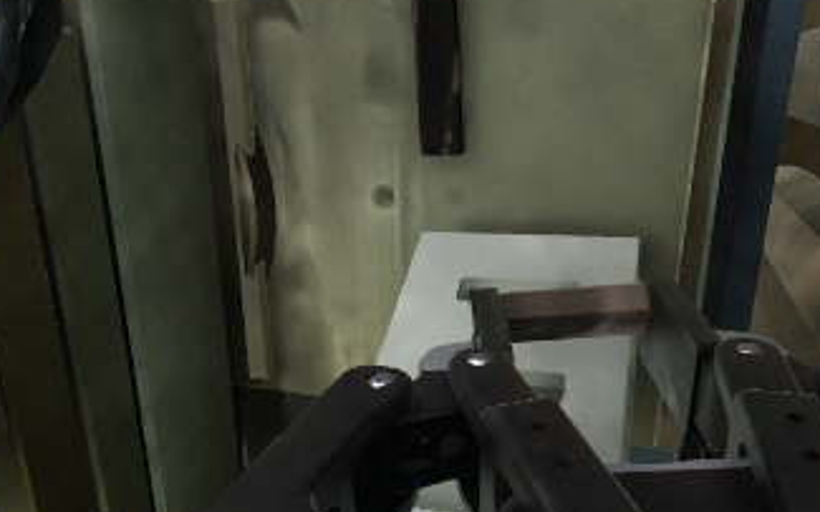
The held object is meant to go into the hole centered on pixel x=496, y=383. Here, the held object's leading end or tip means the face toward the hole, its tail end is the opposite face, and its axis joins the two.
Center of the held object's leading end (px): [567, 324]
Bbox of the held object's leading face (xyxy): [493, 304, 643, 345]
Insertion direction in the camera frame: [0.19, 0.64, 0.75]
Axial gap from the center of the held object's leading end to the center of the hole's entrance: 27.5 mm
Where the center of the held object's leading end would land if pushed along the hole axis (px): [573, 383]
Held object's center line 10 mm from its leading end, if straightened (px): [565, 300]
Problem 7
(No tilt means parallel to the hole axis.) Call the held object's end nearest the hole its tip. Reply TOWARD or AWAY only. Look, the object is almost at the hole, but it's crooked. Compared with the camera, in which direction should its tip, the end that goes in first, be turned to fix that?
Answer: TOWARD
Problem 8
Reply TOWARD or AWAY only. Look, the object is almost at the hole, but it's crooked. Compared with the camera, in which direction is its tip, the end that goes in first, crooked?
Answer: AWAY
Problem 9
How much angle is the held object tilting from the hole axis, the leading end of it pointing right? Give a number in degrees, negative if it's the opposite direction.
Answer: -7
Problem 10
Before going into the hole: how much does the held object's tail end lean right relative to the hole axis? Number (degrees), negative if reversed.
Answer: +7
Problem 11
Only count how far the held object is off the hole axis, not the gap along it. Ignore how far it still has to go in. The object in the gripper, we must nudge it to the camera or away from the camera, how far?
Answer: Away from the camera, 4.1 mm.
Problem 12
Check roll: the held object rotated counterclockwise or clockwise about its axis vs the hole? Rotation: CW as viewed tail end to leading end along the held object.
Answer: Counterclockwise
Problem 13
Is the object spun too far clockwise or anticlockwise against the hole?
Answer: anticlockwise
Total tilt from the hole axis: 18°
